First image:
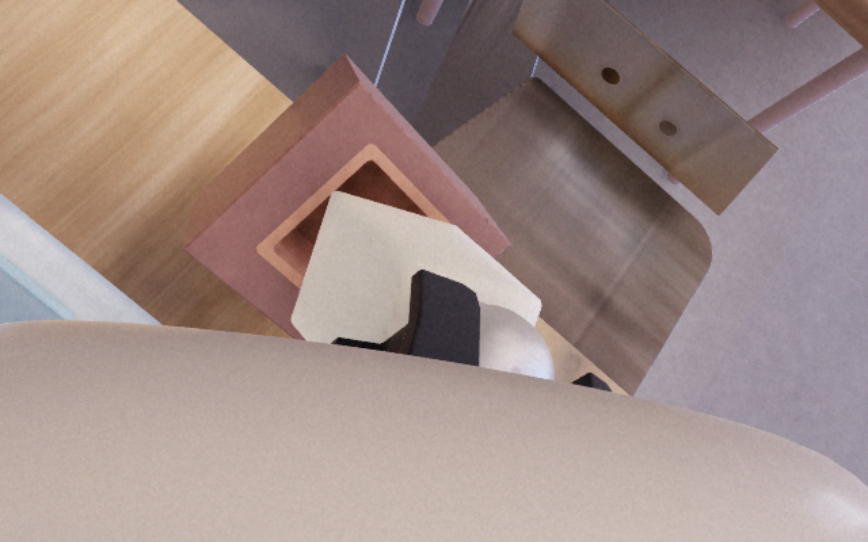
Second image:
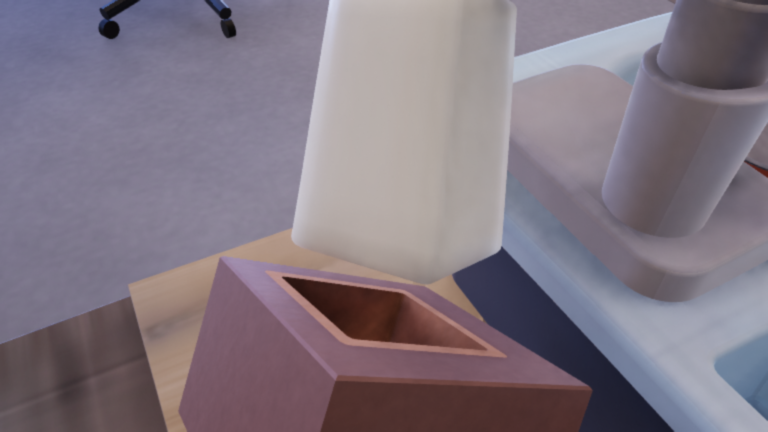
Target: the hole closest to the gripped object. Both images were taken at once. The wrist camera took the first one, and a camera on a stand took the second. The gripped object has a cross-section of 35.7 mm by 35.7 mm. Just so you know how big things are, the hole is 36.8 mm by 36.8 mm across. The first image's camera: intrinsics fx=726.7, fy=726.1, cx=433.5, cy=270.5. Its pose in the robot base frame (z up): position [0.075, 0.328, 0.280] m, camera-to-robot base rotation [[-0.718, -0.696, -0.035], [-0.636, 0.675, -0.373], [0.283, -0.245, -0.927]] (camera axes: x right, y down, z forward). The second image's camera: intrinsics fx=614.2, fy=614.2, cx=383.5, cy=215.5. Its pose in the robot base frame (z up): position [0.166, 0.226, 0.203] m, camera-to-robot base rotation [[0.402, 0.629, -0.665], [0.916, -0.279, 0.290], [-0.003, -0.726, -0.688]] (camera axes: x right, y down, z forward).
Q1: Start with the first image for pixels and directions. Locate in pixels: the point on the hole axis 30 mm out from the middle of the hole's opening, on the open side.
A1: (381,298)
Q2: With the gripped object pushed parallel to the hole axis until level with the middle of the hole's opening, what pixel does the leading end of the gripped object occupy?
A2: (367,248)
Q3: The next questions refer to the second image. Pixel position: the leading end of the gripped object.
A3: (399,251)
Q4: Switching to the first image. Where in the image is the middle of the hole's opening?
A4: (366,248)
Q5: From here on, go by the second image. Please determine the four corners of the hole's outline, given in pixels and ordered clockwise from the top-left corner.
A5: (279,275), (402,292), (490,350), (350,339)
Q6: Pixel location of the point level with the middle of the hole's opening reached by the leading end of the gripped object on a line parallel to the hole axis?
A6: (380,311)
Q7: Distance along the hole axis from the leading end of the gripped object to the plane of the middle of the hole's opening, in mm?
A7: 14.7 mm
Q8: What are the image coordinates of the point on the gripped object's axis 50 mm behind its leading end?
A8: (425,23)
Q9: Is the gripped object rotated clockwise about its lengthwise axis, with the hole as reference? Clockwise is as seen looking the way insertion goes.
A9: no
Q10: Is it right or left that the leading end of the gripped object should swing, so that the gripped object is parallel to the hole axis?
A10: left
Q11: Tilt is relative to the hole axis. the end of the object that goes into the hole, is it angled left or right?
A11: right
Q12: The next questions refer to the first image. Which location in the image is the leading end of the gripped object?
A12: (374,271)
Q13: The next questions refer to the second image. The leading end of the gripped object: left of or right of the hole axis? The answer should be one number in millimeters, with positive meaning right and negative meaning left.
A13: -0.2
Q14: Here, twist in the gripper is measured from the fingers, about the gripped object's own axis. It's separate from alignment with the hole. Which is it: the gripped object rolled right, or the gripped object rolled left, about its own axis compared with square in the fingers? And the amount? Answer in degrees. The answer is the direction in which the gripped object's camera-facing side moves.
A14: right, 18°
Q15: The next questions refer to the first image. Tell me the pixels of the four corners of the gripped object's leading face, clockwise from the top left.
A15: (330,188), (455,225), (413,346), (288,320)
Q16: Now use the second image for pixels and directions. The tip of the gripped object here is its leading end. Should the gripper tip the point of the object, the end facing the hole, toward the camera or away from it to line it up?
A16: Toward the camera
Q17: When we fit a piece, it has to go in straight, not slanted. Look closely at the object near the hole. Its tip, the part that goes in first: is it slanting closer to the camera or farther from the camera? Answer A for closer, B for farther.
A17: B
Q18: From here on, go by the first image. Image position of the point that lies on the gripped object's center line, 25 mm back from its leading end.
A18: (404,302)
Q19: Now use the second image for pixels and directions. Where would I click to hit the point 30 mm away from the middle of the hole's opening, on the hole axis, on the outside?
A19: (419,187)
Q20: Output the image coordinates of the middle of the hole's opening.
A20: (381,311)
